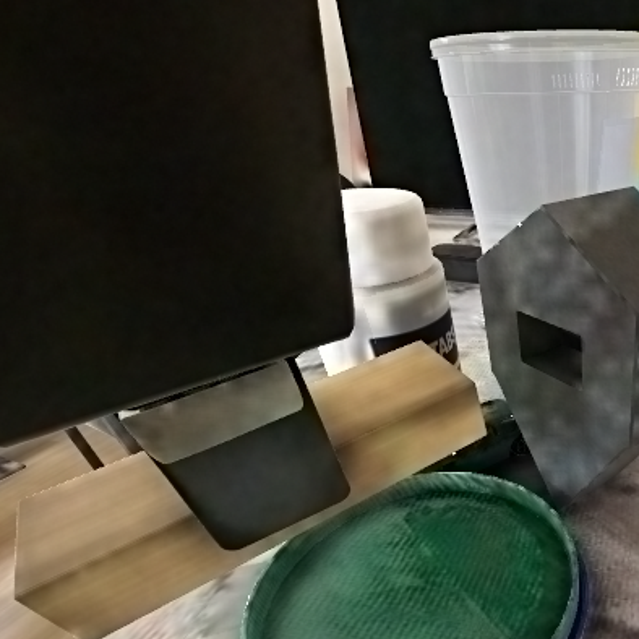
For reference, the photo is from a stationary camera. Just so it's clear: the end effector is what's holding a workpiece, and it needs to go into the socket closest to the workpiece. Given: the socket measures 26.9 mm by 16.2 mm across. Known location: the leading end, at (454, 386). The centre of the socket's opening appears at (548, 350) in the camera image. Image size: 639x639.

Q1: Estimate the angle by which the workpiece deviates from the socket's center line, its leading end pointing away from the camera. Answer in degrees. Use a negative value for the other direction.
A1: -6
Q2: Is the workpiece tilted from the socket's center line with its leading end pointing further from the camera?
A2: no
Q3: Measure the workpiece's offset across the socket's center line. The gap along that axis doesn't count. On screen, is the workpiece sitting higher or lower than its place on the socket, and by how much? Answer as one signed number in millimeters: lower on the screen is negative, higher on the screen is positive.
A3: +0.7 mm
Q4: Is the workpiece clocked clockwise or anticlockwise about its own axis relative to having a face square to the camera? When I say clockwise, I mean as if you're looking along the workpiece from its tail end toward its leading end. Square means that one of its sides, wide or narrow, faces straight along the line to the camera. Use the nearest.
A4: clockwise
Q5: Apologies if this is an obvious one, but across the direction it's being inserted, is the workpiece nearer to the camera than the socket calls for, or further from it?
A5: nearer
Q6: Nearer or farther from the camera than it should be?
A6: nearer
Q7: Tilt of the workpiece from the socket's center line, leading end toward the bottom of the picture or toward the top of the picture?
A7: up
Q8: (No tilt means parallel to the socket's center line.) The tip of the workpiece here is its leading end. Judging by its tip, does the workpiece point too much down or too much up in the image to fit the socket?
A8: up
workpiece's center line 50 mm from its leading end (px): (223, 492)
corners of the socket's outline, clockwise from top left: (516, 309), (581, 336), (582, 392), (521, 361)
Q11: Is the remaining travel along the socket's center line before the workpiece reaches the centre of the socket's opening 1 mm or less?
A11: no
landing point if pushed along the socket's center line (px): (559, 342)
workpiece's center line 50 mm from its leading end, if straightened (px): (215, 484)
